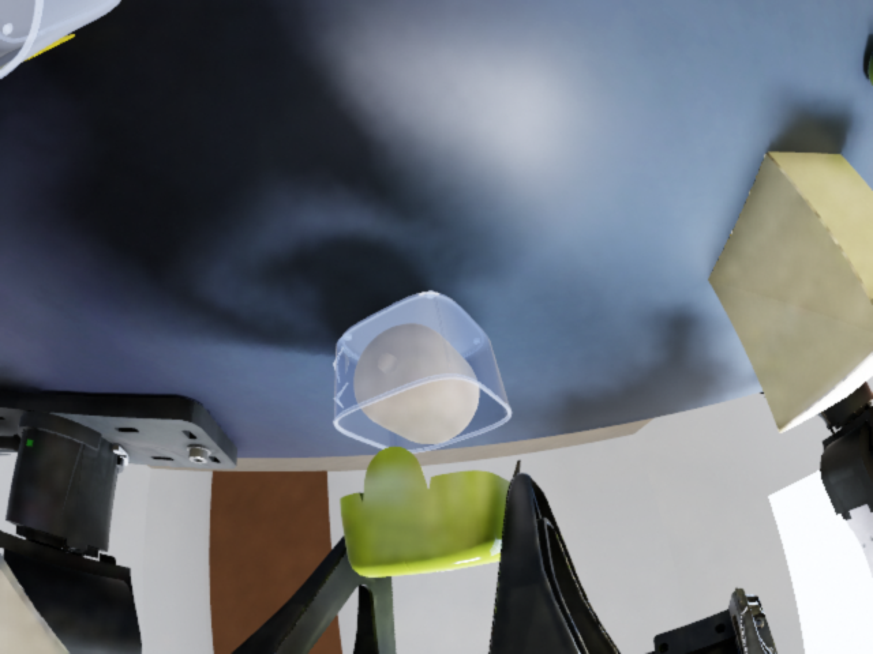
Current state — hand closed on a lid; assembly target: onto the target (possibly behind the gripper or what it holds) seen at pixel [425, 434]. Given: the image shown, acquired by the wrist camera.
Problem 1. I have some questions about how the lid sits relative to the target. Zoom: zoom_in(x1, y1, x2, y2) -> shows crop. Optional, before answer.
zoom_in(300, 350, 560, 610)
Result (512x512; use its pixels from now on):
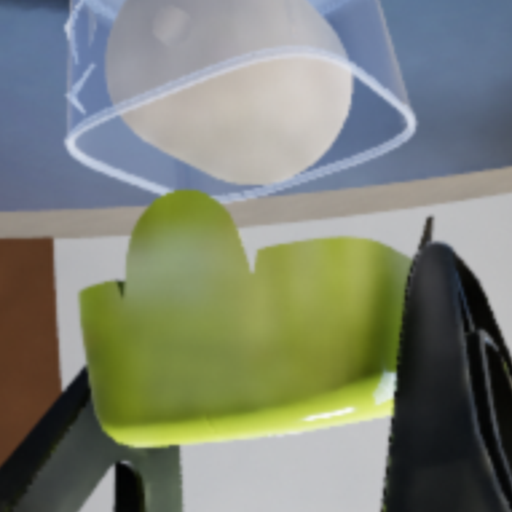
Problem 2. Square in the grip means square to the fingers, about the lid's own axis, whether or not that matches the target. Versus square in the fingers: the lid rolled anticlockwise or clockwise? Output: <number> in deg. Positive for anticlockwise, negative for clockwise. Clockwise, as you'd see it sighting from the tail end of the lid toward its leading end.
-7
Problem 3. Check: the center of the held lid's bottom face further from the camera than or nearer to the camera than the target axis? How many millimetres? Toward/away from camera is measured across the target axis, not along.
0 mm
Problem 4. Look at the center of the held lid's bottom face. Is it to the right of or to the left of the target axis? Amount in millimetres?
0 mm
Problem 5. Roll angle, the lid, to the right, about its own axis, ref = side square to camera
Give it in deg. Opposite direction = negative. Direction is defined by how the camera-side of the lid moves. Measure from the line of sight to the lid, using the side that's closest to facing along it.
-23
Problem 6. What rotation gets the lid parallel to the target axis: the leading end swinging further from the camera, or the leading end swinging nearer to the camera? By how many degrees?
Further, 1°
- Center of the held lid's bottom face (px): (253, 227)
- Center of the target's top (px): (246, 165)
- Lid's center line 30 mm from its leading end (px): (283, 428)
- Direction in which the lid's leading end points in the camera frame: [-0.14, -0.81, 0.58]
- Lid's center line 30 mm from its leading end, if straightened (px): (284, 428)
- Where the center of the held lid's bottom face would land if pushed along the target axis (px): (245, 165)
